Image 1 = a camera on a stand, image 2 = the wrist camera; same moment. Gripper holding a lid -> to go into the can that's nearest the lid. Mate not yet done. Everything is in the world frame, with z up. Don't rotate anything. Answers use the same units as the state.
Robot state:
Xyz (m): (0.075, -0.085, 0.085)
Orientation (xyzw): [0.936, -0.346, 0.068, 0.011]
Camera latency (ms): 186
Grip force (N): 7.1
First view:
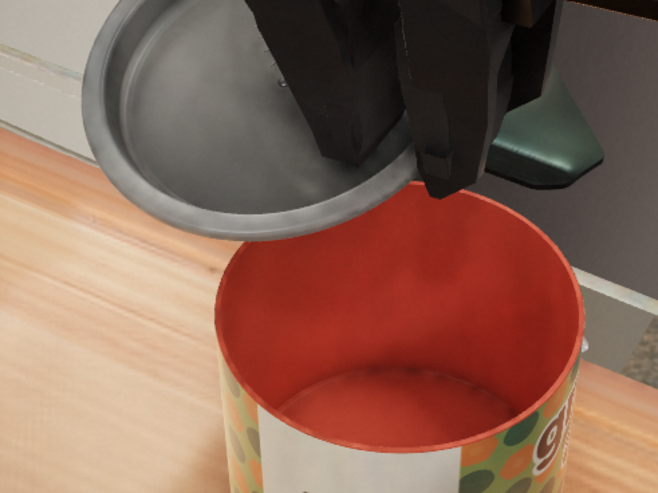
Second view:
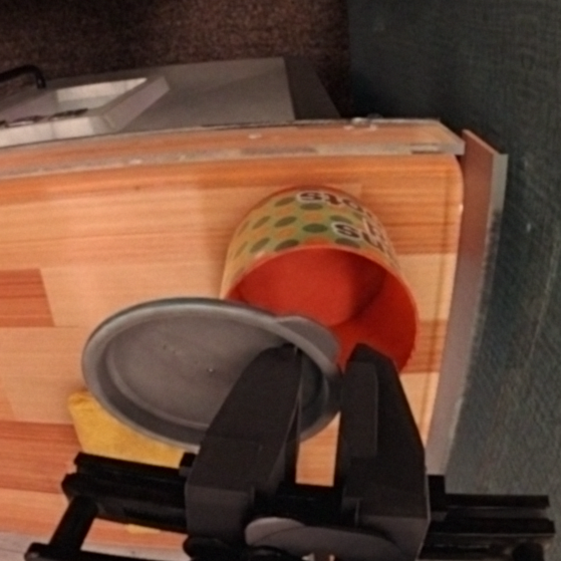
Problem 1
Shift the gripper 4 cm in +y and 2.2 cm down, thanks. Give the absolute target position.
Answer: (0.075, -0.045, 0.063)
